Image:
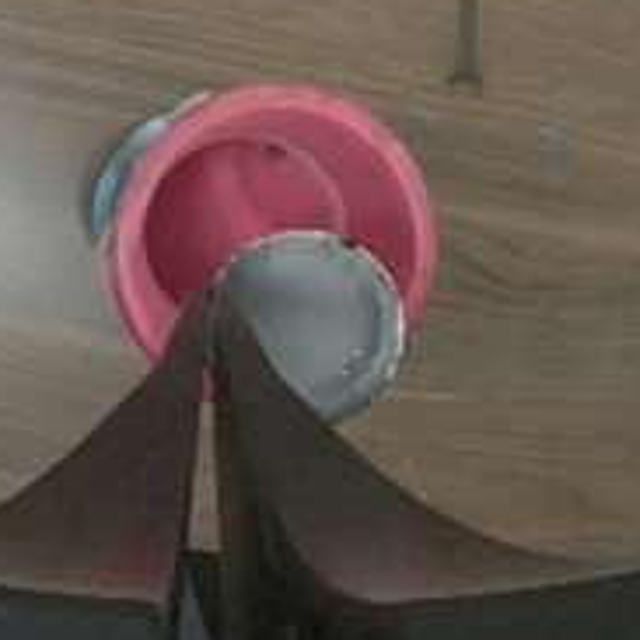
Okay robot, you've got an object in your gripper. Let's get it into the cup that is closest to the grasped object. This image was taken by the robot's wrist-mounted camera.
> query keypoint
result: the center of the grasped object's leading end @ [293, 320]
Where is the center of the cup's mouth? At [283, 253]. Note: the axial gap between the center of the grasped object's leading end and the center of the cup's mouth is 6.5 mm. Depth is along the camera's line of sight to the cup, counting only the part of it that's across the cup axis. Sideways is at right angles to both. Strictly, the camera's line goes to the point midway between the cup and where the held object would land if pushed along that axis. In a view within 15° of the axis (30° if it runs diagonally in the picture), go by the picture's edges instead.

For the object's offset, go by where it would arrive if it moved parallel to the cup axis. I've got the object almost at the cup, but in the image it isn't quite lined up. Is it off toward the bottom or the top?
bottom
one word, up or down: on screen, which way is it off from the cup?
down
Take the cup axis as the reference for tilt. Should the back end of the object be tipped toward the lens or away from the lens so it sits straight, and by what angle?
Away from the lens, 8°
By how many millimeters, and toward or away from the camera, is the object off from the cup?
7.2 mm away from the camera.
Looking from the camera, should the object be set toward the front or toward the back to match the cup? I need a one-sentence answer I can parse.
It should be set toward the front.
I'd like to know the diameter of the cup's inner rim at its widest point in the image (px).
287 px
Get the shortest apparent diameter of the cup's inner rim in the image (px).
276 px
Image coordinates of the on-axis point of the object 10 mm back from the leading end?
[300, 328]
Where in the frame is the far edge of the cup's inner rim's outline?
[397, 320]
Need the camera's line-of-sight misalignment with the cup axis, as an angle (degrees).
16°
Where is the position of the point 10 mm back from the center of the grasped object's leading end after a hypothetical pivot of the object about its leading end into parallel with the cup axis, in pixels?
[307, 330]
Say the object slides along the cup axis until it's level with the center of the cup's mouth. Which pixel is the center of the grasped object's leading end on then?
[285, 314]
